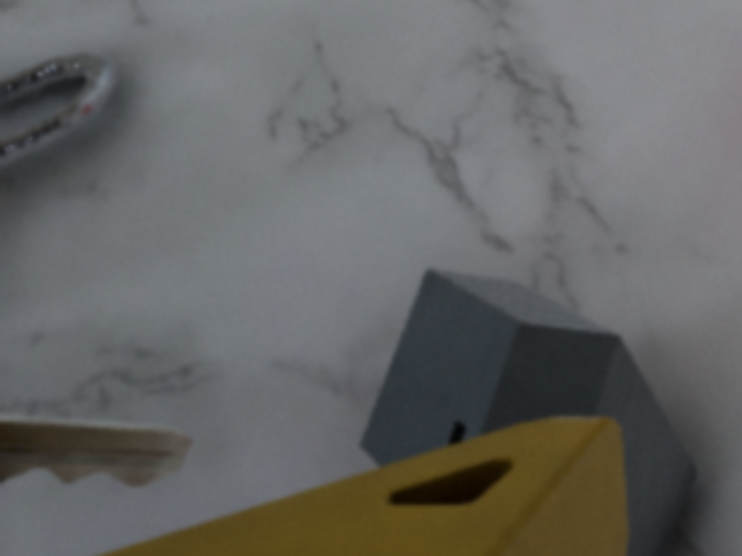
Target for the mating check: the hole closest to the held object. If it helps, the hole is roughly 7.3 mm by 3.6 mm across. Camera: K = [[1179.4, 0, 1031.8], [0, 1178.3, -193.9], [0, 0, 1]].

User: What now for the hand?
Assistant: Move the held object 1.3 mm toward the top of the picture and 3.7 mm to the far side. Then push it straight in.
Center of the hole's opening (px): [450, 454]
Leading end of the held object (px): [185, 454]
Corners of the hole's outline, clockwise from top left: [456, 419], [466, 427], [444, 490], [434, 481]
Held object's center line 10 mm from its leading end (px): [77, 450]
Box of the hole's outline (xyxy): [434, 419, 466, 490]
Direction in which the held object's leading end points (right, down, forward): [0.67, 0.39, 0.63]
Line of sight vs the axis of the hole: 66.3 degrees
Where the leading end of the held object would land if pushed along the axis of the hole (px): [460, 467]
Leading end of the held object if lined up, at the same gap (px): [180, 440]
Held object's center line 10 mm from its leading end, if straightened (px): [77, 449]
